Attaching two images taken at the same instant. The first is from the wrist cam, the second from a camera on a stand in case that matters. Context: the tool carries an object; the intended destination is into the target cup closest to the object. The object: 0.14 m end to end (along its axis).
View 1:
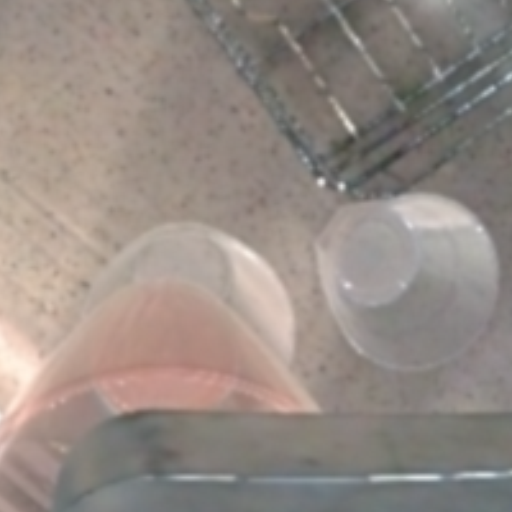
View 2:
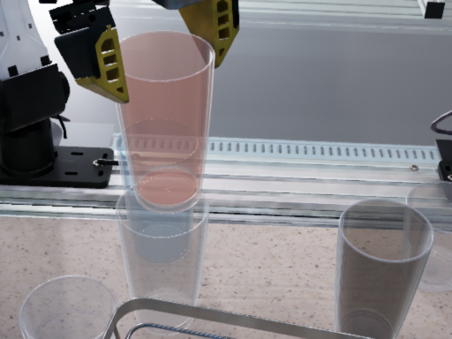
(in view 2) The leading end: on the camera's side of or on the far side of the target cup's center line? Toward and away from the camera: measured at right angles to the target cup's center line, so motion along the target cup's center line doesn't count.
far side

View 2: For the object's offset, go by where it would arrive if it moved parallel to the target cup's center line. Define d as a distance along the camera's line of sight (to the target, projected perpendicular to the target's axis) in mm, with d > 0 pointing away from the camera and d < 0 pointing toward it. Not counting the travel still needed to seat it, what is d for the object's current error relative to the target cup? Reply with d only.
8.3

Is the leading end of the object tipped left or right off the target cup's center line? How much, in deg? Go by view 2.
1° right
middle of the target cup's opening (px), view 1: (187, 338)
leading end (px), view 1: (163, 353)
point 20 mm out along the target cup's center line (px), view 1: (188, 353)
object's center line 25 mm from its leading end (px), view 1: (163, 376)
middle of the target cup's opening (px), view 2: (162, 206)
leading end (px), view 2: (168, 193)
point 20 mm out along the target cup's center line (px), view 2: (162, 189)
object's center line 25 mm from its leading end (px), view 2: (167, 170)
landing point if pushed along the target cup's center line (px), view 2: (168, 200)
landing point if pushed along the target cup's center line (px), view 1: (163, 347)
